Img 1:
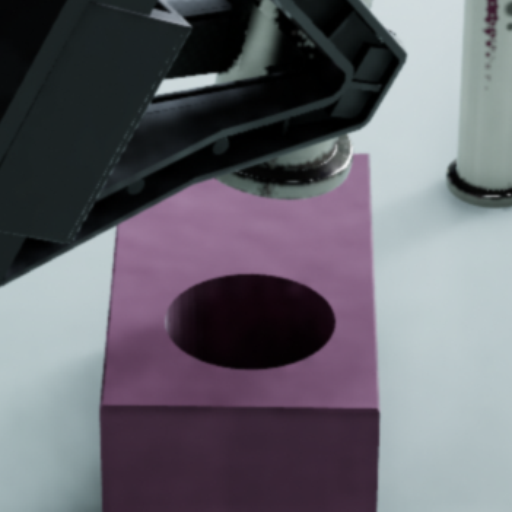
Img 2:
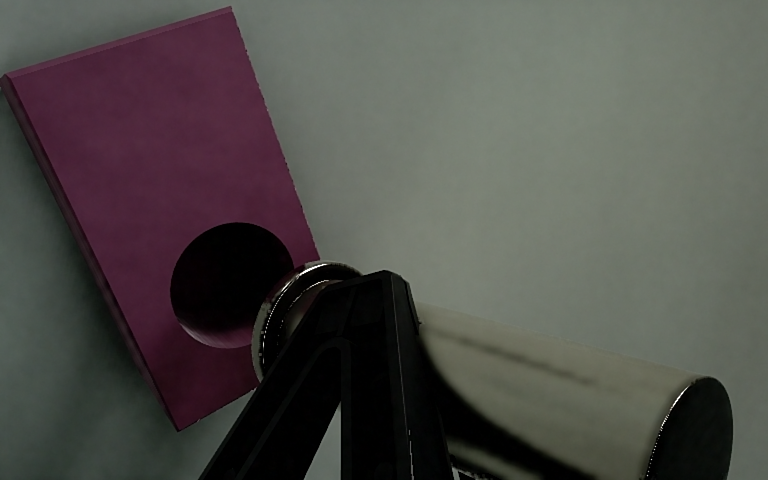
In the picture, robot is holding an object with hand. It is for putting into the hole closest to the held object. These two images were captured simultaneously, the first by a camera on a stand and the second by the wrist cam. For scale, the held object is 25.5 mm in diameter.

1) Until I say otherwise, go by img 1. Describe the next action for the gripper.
Swing the object's rear end 11 degrees left and 2 degrees to the far side, pivoting on its leading end. Move the object 2.4 mm left and 2.5 mm to the far side. Then push it straight in.
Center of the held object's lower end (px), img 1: (266, 152)
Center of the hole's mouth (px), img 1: (250, 320)
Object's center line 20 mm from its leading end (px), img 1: (293, 40)
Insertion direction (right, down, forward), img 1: [0.02, 0.84, 0.54]
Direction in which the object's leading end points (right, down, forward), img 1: [-0.16, 0.80, 0.57]
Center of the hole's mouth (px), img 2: (235, 286)
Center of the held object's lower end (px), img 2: (315, 333)
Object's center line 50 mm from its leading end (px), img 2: (568, 427)
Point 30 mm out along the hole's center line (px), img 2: (293, 324)
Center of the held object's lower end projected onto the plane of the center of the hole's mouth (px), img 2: (250, 291)
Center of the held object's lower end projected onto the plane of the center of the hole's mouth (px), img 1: (265, 329)
